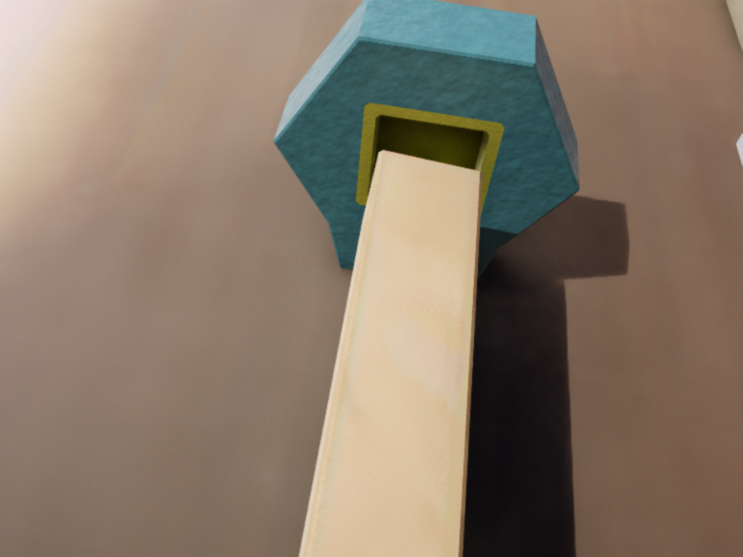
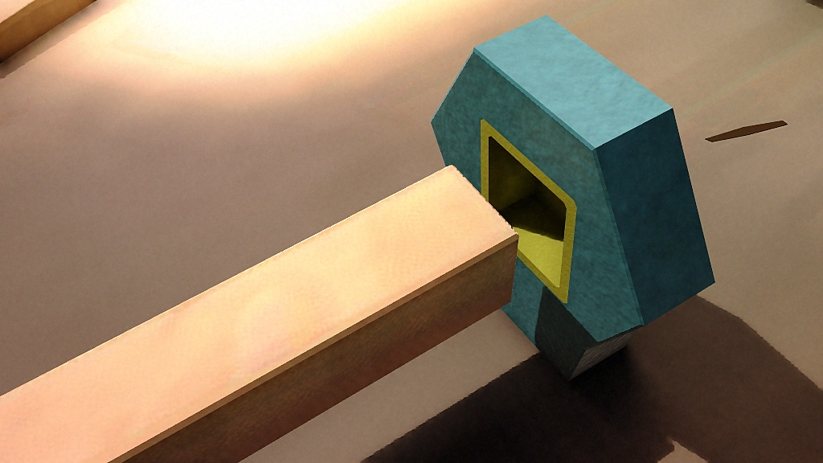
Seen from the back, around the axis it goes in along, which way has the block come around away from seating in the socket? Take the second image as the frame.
Clockwise
